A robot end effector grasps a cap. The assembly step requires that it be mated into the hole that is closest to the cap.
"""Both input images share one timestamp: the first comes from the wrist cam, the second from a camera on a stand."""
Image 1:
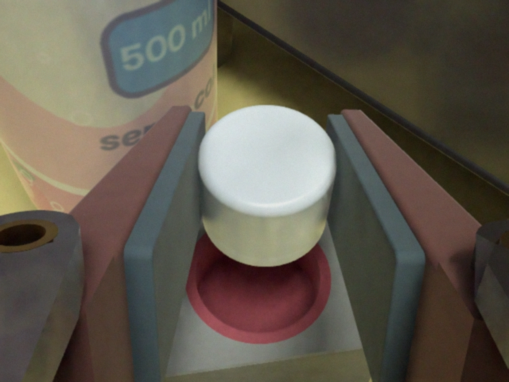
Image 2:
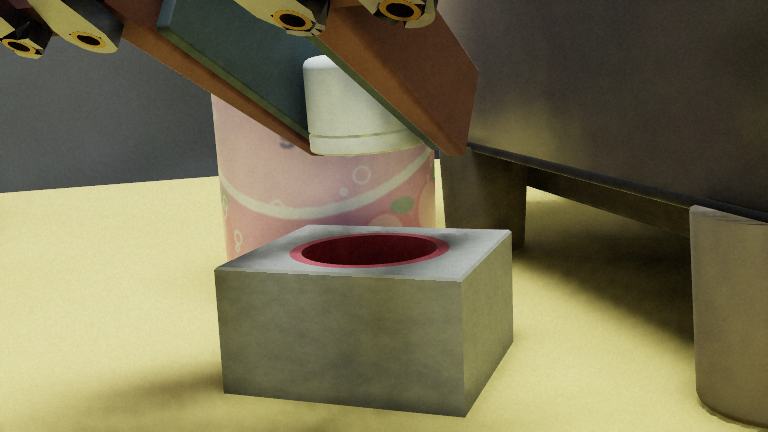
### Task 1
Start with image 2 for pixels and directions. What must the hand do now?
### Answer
Tilt the cap's upper end 3 degrees right and 3 degrees away from the camera, pivoting on its lower end. Then guide it straight in.

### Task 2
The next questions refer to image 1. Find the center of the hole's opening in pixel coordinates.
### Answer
[258, 273]

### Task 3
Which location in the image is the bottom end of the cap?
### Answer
[264, 211]

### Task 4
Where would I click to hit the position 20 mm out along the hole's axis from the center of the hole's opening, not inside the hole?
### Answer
[261, 226]

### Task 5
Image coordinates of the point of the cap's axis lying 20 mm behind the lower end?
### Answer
[267, 152]

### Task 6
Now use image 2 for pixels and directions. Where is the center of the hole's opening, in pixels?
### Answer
[369, 248]

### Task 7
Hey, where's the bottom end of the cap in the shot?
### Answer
[370, 144]

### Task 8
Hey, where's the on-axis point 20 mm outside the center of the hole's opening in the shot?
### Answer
[365, 160]

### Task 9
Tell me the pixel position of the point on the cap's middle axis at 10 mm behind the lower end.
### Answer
[365, 99]

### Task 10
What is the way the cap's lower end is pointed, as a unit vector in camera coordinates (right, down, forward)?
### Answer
[0.10, 0.97, 0.23]

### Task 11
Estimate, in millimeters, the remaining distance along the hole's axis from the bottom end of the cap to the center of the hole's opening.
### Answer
23.3 mm

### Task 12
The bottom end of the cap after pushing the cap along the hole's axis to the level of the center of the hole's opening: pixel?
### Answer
[374, 247]

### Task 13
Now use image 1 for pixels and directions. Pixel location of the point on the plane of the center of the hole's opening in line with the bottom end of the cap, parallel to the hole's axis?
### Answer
[259, 267]
